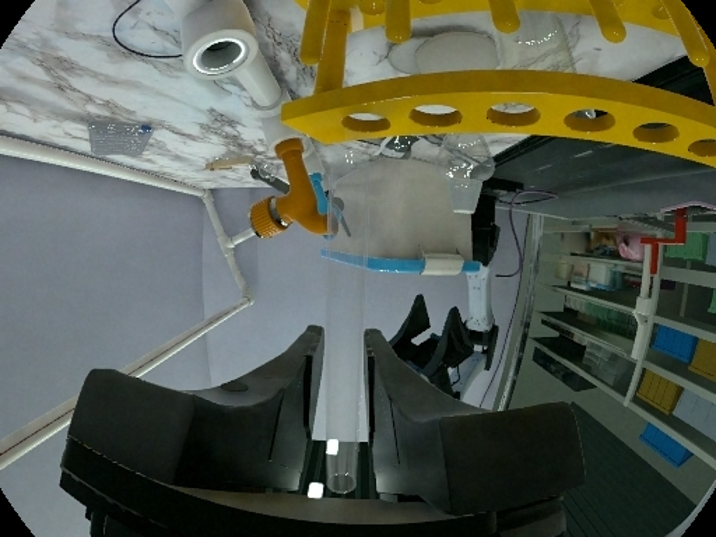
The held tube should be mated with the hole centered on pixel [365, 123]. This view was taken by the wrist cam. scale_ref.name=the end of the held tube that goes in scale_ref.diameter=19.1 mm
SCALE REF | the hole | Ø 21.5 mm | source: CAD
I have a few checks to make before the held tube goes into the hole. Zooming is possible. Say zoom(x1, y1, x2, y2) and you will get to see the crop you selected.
zoom(240, 40, 480, 280)
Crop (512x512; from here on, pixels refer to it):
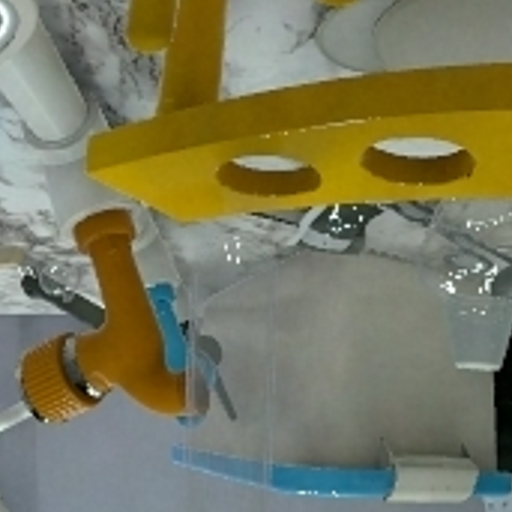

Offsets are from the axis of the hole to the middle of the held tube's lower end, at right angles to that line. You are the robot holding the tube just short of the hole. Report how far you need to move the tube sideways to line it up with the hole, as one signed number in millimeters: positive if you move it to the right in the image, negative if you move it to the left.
+6.3 mm

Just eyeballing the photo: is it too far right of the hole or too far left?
It's too far left.

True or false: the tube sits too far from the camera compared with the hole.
True

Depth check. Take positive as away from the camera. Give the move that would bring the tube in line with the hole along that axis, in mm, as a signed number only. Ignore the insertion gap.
-12.9
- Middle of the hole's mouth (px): [268, 178]
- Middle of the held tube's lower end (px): [236, 236]
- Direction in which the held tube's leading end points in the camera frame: [0.04, -0.99, -0.11]
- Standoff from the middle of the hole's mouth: 9.5 mm
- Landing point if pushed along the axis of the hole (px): [238, 197]
